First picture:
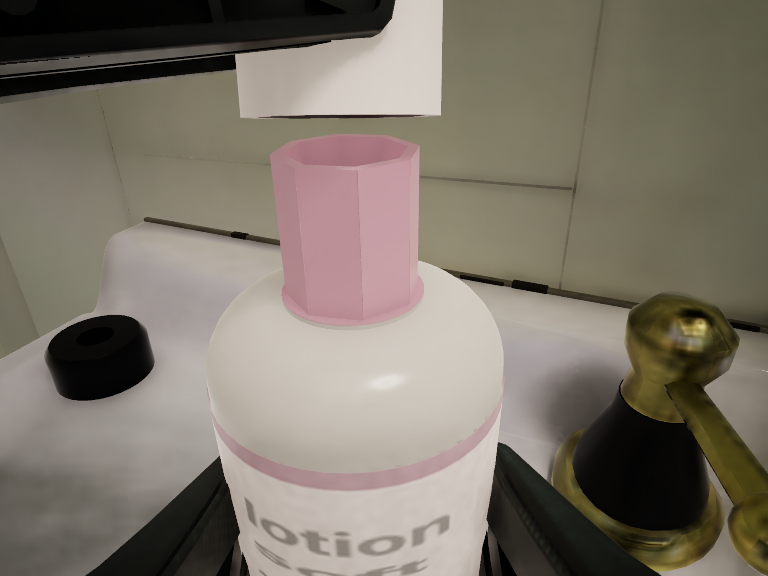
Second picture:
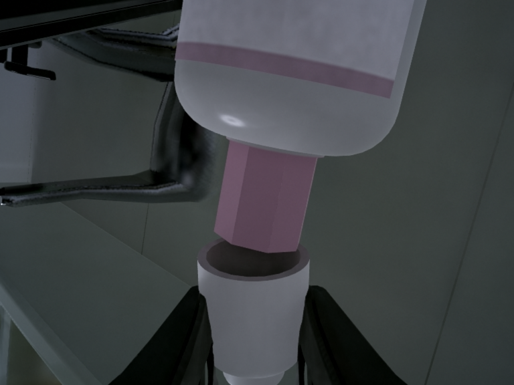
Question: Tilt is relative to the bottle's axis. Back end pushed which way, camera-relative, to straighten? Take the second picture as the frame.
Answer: Toward the camera.
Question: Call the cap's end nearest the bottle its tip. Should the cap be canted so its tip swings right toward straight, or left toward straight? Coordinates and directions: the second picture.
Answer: Right
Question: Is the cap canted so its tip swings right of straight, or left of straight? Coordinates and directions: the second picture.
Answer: Left
